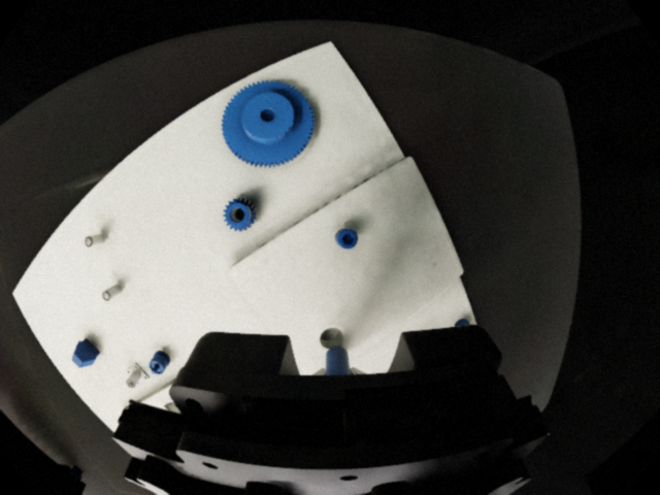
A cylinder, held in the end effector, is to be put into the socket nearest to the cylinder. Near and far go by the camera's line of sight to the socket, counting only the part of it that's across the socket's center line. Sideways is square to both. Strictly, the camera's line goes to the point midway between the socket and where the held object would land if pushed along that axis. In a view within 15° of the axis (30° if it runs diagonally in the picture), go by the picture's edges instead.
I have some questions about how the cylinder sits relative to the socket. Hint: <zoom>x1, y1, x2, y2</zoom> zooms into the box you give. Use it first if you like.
<zoom>290, 290, 400, 400</zoom>
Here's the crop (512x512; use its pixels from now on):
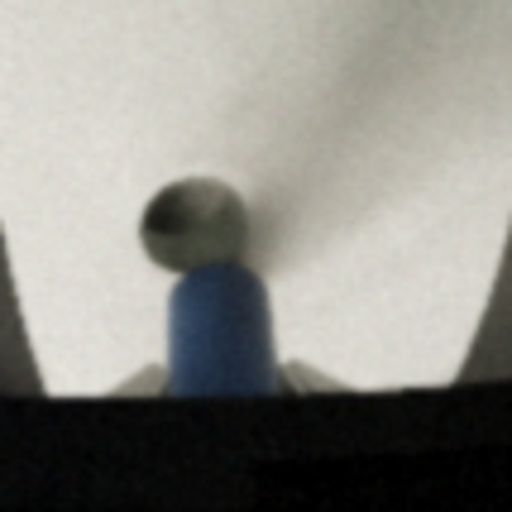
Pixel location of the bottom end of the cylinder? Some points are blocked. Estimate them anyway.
(219, 304)
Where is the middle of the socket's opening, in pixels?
(194, 226)
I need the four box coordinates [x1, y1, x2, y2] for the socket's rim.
[140, 176, 248, 273]
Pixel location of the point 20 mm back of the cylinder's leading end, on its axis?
(222, 376)
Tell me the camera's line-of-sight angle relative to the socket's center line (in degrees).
30°
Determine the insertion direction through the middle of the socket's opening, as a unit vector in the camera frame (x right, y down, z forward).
[-0.22, -0.13, 0.97]
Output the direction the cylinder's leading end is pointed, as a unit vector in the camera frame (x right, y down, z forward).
[0.00, -0.14, 0.99]
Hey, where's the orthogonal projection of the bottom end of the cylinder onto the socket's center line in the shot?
(206, 249)
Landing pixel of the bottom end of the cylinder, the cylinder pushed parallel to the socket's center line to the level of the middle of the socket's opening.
(207, 279)
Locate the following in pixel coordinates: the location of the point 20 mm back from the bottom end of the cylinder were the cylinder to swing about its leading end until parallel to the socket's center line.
(254, 374)
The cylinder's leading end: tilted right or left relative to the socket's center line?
Right
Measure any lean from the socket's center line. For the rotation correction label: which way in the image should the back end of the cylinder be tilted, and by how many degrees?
Right, 12°
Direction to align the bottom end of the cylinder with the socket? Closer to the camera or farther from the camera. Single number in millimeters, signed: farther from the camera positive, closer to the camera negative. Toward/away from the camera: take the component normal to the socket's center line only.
-9.9
